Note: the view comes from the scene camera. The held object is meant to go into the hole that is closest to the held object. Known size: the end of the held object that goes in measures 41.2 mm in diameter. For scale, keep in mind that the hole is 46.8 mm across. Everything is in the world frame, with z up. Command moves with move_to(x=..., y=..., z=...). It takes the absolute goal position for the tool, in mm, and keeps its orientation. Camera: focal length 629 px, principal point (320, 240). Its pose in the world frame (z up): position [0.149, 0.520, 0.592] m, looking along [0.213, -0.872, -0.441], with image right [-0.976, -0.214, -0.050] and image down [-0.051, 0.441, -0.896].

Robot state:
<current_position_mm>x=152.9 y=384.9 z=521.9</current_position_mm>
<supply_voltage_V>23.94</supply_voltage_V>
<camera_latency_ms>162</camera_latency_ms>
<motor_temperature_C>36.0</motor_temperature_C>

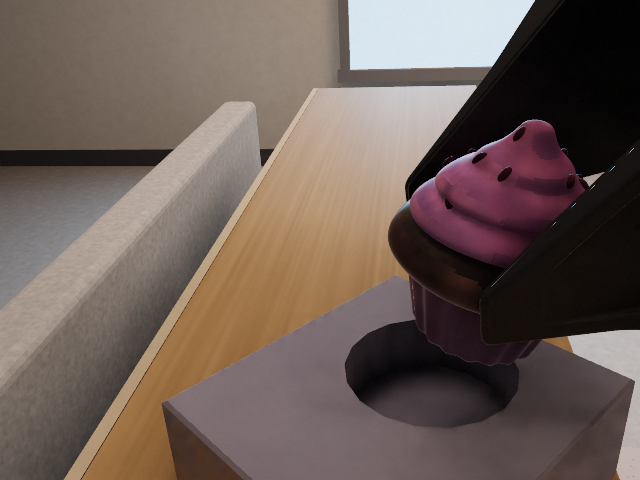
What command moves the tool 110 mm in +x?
move_to(x=262.9, y=384.9, z=521.9)

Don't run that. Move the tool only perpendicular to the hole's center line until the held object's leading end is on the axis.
move_to(x=163.4, y=386.4, z=521.9)
